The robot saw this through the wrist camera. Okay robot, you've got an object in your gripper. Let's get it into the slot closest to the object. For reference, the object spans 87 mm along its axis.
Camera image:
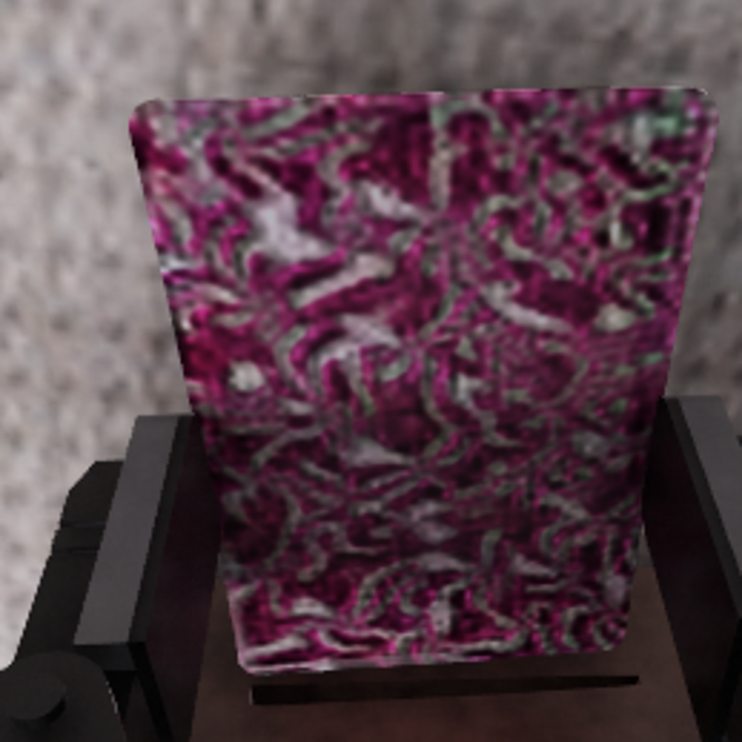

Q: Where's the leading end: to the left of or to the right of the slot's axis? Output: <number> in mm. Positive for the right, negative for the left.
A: -2.3

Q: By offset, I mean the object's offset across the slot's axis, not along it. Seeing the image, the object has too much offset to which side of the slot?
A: The left

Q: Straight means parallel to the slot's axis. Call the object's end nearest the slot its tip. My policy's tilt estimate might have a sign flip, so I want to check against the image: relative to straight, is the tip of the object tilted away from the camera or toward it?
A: The tip is tilted away from the camera.

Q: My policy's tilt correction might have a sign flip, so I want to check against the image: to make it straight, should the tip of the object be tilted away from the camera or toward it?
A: The tip should be tilted toward the camera.

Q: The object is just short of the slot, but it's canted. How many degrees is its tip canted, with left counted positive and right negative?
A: -2°

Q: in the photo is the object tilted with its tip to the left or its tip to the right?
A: right
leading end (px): [434, 662]
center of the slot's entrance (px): [448, 690]
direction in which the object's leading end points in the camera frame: [0.01, 0.75, 0.66]
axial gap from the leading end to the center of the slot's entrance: 5.8 mm
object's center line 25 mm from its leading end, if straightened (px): [438, 528]
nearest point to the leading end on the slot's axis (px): [449, 662]
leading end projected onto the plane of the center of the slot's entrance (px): [433, 690]
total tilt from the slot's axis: 8°
